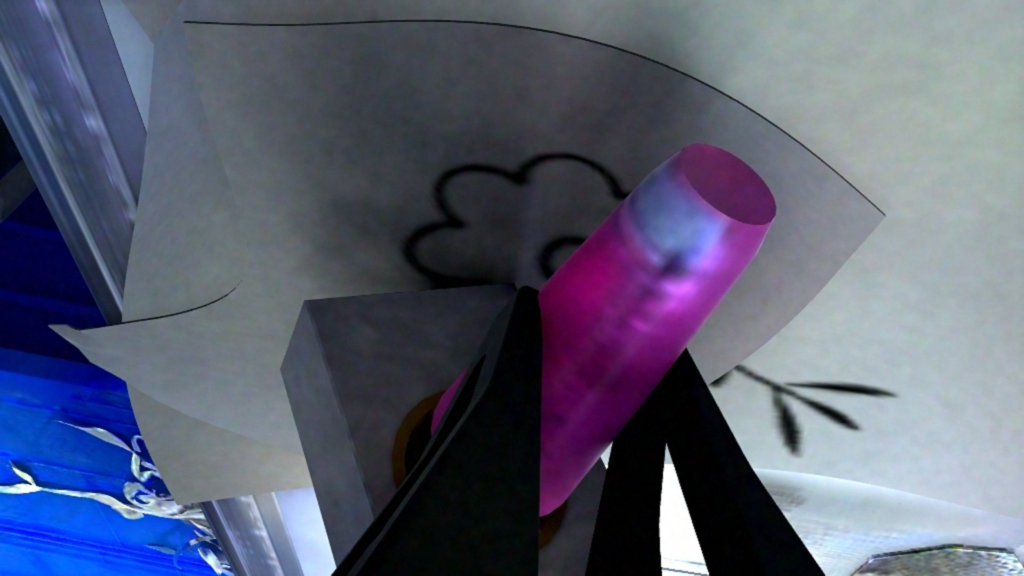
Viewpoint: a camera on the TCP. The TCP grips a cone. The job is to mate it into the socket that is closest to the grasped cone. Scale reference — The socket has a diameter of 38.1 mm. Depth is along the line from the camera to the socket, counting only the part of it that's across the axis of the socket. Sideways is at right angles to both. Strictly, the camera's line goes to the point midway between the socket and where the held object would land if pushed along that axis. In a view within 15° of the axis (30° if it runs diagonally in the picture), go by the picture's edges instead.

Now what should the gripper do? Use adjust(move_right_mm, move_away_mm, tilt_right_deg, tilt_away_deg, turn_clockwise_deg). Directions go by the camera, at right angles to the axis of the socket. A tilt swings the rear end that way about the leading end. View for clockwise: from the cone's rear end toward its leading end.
adjust(-0.2, -2.9, 0, 0, 0)
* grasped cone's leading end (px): [507, 442]
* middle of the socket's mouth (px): [483, 469]
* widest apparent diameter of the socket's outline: 165 px
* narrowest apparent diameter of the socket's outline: 137 px
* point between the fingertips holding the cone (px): [588, 327]
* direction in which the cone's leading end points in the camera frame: [-0.40, 0.61, 0.69]
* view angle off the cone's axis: 37°
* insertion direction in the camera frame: [-0.40, 0.61, 0.68]
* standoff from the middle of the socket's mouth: 10.1 mm
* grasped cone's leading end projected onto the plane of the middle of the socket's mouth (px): [490, 462]
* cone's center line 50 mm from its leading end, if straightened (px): [615, 314]
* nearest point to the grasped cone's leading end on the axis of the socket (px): [499, 449]
